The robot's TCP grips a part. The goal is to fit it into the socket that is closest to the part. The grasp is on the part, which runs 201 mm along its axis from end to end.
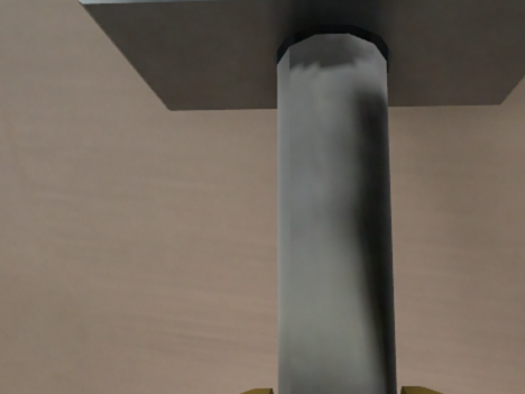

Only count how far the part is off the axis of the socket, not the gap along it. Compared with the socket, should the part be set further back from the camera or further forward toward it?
Further forward
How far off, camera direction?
1.6 mm too far from the camera.
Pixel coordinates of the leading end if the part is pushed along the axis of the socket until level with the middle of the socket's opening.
(331, 68)
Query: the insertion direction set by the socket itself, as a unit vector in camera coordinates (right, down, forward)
[0.00, -1.00, 0.06]
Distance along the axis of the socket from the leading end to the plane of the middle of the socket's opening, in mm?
0.7 mm
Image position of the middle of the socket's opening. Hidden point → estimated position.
(332, 64)
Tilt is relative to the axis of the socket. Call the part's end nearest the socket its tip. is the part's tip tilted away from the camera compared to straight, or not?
yes
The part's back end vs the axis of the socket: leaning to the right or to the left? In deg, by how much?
0 deg
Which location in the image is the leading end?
(331, 71)
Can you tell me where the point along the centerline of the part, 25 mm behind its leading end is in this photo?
(331, 168)
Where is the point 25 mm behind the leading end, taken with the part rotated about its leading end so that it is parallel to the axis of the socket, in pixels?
(332, 170)
